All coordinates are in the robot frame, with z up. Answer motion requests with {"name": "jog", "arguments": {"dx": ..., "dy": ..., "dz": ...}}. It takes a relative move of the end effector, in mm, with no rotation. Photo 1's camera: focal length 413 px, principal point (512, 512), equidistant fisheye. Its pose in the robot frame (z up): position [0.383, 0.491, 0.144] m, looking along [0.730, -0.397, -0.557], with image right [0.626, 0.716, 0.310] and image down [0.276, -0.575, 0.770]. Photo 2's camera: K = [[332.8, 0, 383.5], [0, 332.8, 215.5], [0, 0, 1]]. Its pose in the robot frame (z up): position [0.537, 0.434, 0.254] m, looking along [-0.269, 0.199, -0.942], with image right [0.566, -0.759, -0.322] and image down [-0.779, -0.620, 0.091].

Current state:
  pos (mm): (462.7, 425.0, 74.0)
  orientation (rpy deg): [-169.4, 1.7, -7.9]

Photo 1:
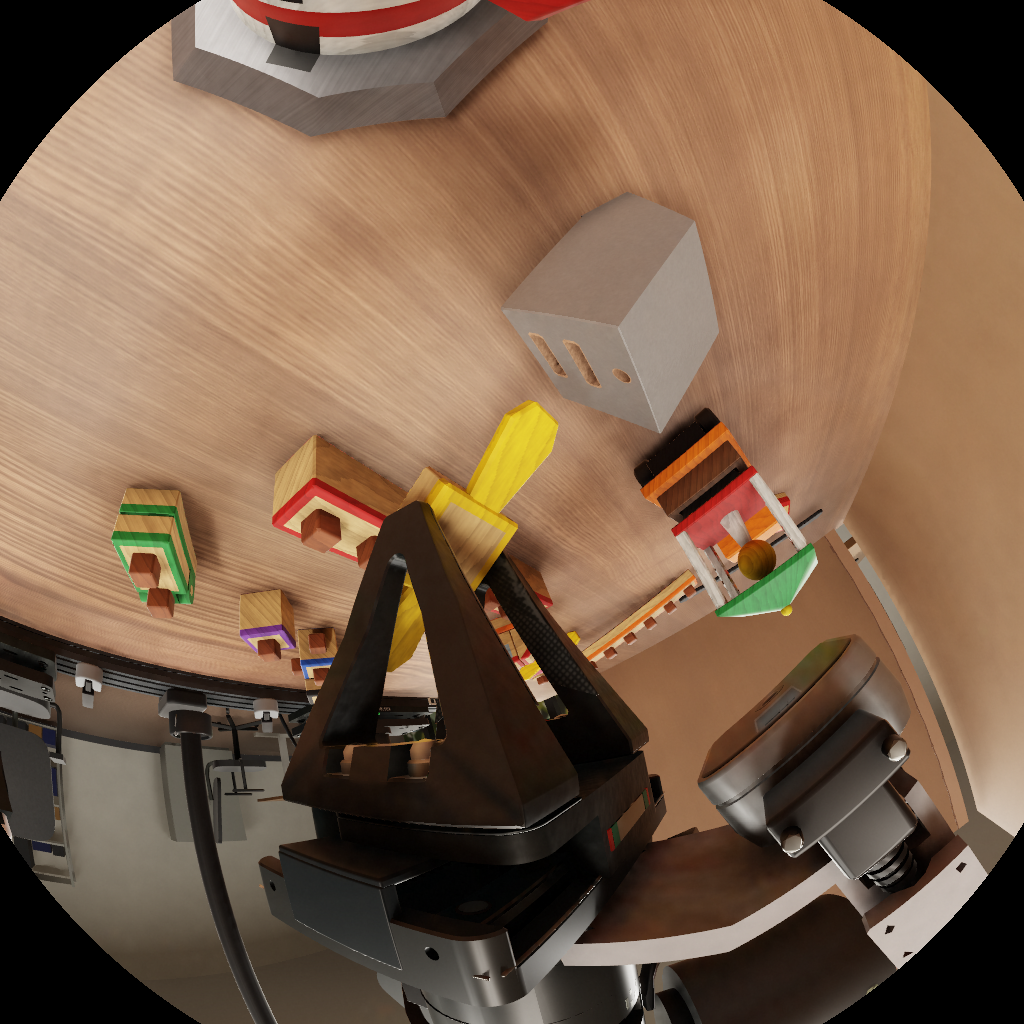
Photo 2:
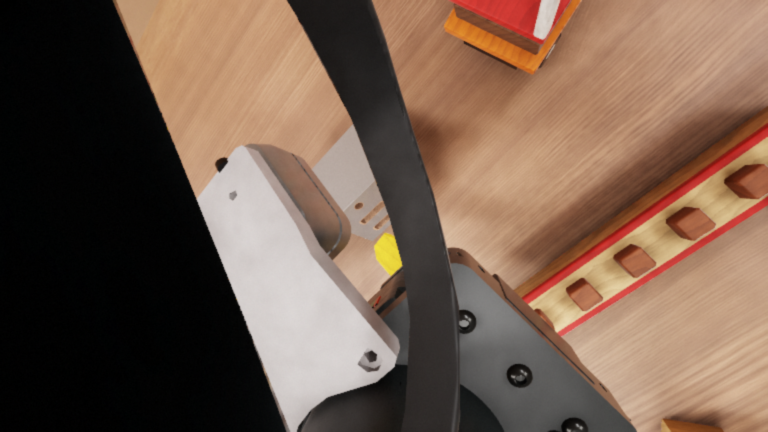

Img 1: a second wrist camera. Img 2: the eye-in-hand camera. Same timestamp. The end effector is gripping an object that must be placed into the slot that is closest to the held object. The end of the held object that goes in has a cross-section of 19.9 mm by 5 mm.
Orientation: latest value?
[-169.4, 1.7, -7.9]
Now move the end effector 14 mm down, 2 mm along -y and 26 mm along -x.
{"name": "jog", "arguments": {"dx": -26.0, "dy": -2.0, "dz": -14.0}}
